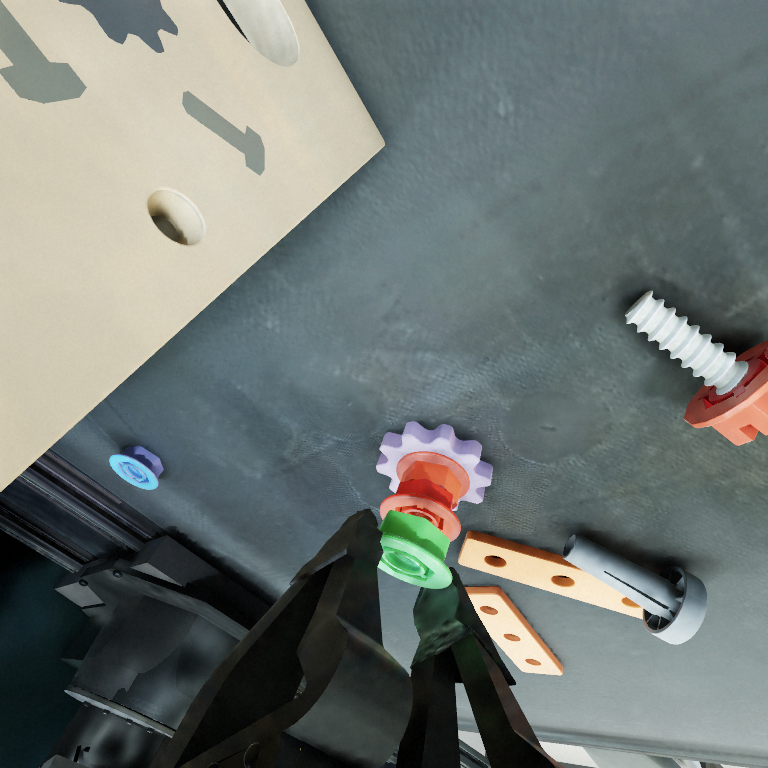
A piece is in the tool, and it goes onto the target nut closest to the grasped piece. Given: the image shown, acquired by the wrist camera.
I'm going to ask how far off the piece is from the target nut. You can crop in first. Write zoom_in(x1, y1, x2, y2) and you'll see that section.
zoom_in(290, 310, 550, 570)
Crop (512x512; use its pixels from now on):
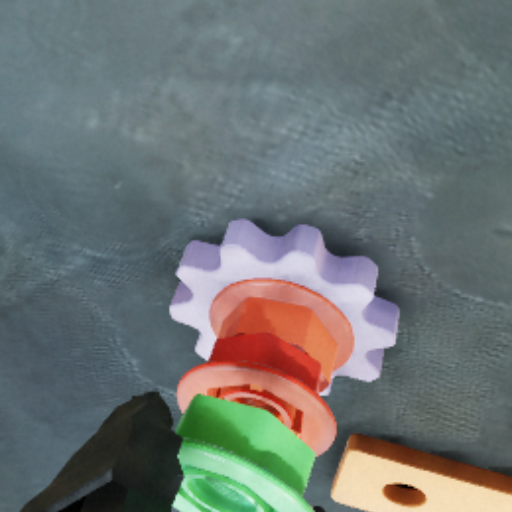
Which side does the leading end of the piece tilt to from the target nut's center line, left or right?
Right
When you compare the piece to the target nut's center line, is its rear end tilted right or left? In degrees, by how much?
Left, 5.7°
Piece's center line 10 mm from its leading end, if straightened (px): (232, 485)
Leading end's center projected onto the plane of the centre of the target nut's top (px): (266, 360)
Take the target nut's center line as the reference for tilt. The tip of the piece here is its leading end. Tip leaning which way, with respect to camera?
Toward the camera.
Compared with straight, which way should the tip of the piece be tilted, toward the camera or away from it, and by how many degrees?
Away from the camera, 7.1°
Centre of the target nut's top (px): (253, 418)
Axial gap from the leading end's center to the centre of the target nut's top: 16.8 mm
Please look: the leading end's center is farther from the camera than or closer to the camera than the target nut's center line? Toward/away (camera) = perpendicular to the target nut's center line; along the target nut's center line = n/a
Closer
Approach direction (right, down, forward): [0.29, -0.63, 0.72]
